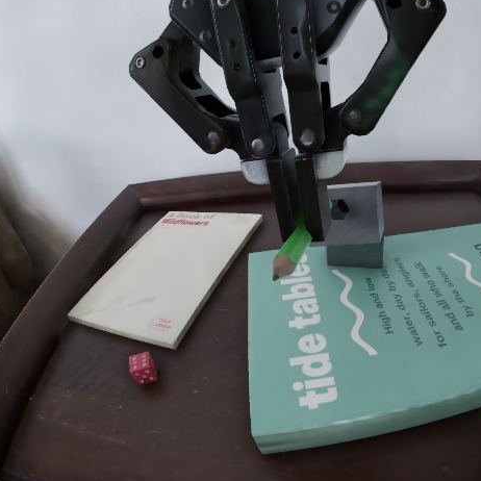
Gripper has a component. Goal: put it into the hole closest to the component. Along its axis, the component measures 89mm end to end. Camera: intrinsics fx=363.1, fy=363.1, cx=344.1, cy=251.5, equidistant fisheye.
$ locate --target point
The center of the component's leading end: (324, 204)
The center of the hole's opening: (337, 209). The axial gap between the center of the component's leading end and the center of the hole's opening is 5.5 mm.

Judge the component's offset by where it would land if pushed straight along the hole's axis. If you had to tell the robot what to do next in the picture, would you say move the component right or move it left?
I'd say move it right.
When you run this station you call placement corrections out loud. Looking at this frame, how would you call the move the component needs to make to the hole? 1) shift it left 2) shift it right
2
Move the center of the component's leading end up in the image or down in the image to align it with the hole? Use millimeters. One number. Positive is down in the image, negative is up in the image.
3.4
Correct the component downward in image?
Yes
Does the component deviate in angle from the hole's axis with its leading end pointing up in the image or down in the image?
up
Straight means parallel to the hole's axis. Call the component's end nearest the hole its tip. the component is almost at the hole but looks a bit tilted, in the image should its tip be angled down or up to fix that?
its tip should be angled down.
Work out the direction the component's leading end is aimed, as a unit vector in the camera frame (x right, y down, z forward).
[0.13, -0.39, 0.91]
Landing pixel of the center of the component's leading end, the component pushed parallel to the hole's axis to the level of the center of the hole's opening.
(326, 203)
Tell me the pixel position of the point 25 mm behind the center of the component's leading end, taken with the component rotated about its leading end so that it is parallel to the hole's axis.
(313, 210)
